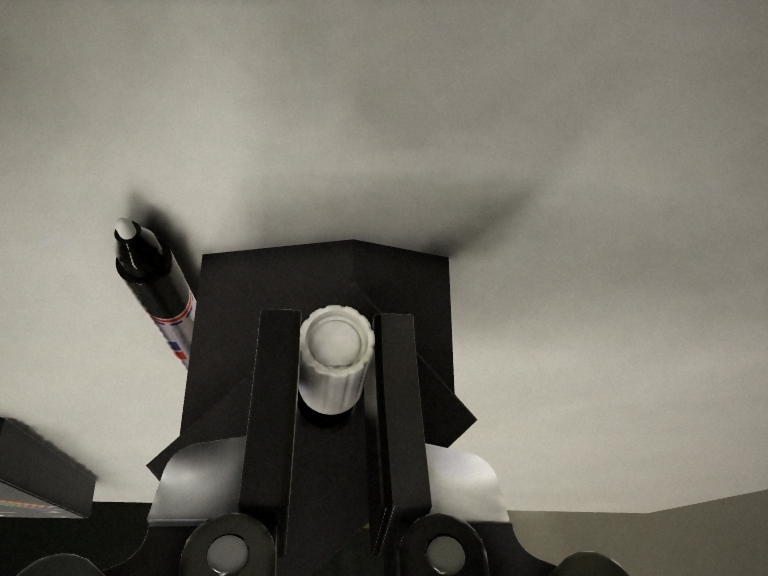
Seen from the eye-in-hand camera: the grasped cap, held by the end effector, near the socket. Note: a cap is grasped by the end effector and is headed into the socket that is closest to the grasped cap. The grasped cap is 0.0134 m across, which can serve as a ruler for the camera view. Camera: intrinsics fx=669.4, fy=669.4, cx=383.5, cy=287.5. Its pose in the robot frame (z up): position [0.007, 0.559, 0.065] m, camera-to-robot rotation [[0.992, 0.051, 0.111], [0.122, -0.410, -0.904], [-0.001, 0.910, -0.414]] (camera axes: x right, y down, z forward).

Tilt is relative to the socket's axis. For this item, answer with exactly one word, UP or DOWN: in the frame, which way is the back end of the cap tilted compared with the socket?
UP

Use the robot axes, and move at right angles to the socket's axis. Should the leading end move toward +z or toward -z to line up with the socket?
+z

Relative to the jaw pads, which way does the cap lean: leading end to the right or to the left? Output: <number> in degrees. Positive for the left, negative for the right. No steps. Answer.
-1

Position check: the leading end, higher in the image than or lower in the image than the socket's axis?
higher

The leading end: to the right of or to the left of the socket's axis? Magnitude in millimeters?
right, 2 mm

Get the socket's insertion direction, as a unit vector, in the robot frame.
[0.05, -0.95, -0.30]

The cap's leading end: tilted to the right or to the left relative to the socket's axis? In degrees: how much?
left, 3°

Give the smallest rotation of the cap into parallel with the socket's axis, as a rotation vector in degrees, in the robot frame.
[16, 0, 2]

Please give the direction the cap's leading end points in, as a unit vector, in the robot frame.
[0.01, -1.00, -0.02]
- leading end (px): (330, 382)
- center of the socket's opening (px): (324, 402)
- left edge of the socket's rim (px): (292, 402)
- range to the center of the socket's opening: 15.2 cm
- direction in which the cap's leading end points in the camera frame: [-0.11, 0.39, 0.91]

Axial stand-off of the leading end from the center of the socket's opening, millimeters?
Can't tell exactly from nearly end-on: about 7 to 23 mm. A look from the side would settle it.
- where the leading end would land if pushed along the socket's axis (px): (331, 381)
